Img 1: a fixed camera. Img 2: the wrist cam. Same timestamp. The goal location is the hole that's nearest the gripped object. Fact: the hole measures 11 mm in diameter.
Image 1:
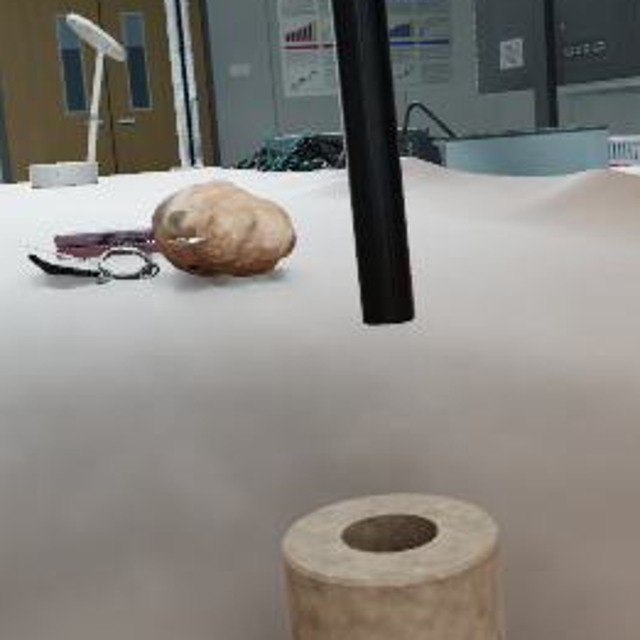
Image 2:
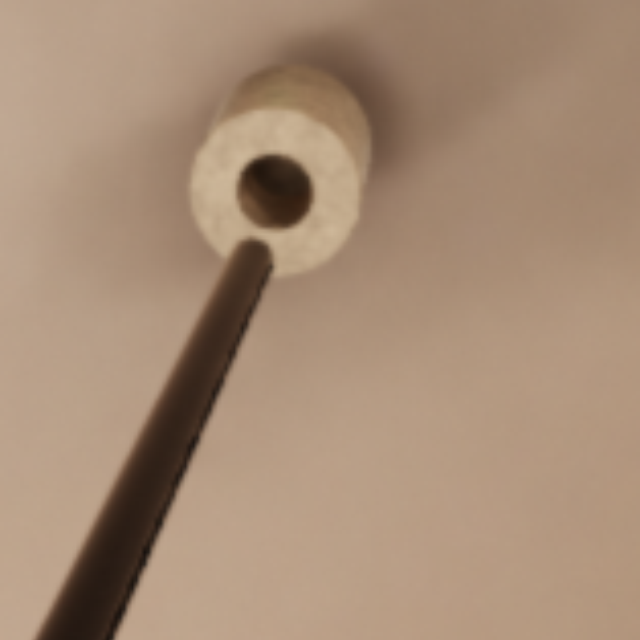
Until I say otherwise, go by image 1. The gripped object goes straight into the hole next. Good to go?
Yes. It's lined up and straight, so guide it straight in.
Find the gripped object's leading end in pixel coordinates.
(389,319)
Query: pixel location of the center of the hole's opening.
(389,532)
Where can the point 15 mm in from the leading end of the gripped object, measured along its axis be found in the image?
(375,181)
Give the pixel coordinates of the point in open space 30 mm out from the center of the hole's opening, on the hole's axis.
(371,270)
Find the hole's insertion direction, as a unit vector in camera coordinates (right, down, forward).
[0.07, 0.99, 0.15]
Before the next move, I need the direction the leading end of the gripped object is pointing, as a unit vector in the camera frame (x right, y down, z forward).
[0.10, 0.98, 0.17]
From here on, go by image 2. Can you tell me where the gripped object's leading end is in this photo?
(252,259)
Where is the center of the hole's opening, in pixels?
(274,192)
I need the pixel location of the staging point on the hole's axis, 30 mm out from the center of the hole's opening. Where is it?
(251,260)
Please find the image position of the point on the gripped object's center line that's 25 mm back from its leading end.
(222,323)
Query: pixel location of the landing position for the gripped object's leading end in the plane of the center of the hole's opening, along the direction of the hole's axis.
(271,203)
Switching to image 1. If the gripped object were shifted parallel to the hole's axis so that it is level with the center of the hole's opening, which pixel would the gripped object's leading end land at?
(403,534)
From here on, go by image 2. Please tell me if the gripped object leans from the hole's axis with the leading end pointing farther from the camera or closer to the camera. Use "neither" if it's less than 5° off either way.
neither
